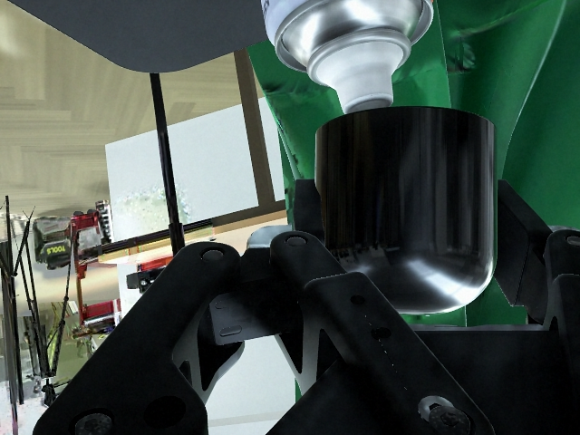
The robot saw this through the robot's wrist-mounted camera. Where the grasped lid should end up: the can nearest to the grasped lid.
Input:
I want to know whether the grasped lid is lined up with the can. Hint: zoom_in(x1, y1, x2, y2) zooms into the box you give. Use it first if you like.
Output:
zoom_in(240, 30, 550, 340)
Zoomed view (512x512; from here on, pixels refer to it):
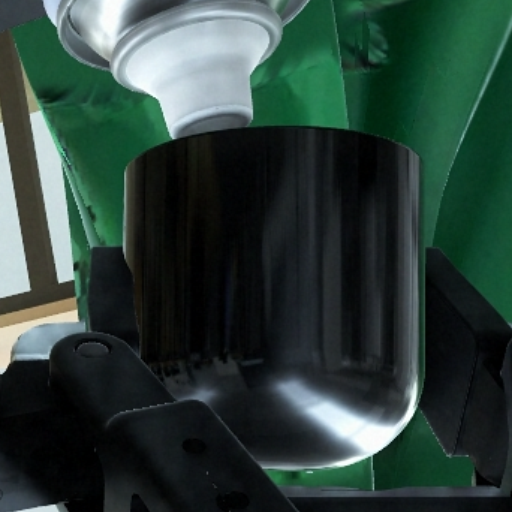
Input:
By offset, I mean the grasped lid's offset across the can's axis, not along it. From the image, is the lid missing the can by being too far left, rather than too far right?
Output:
No
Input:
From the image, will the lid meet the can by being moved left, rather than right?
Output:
Yes
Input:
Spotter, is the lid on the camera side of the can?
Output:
No
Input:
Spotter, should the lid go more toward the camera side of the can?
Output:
Yes
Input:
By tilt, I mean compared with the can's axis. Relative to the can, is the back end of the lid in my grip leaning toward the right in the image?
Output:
No
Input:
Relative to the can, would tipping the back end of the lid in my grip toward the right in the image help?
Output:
Yes
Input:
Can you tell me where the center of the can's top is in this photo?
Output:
(212, 129)
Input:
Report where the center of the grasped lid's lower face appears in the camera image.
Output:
(269, 176)
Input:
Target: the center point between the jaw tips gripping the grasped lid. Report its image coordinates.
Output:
(254, 284)
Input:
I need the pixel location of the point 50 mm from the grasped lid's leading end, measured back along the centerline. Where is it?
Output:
(267, 452)
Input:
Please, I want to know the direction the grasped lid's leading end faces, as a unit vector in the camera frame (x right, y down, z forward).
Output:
[0.04, -0.99, 0.15]
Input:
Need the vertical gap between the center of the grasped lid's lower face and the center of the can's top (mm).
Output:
10.3 mm
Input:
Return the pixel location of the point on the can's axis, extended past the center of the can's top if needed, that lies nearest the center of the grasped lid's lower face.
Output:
(223, 182)
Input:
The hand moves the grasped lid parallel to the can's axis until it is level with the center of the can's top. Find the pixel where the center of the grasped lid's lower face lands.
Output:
(258, 124)
